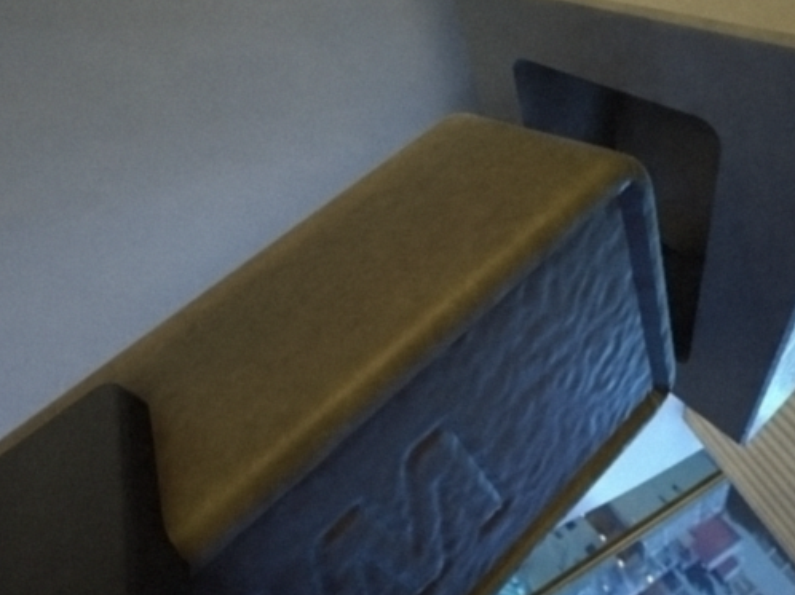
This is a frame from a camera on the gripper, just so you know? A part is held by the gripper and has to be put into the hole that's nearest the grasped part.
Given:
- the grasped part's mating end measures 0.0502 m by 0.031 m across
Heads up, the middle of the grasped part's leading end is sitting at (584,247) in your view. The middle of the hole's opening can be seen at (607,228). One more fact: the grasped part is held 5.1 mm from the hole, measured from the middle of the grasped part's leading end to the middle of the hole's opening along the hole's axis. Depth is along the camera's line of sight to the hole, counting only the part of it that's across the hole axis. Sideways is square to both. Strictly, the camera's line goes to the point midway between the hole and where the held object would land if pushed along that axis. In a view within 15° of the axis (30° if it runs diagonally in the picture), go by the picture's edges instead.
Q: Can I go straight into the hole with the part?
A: No. Turn the part 8.1° clockwise, as seen from its back end. Then push it straight in.
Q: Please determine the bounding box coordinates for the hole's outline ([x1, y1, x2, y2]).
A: [509, 54, 725, 370]
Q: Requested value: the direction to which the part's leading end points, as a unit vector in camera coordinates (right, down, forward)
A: [0.74, -0.61, 0.28]
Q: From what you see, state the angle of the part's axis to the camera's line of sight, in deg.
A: 62.1°
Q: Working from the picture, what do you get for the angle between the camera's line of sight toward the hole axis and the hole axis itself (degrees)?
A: 60.5°
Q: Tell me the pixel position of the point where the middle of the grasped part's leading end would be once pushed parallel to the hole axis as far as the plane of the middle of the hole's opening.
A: (607,228)
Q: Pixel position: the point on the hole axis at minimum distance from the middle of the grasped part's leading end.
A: (585,247)
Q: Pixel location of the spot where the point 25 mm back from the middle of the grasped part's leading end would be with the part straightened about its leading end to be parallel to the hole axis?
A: (462,352)
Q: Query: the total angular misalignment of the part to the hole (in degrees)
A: 2.6°
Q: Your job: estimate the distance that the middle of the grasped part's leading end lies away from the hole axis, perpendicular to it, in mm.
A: 0.2 mm
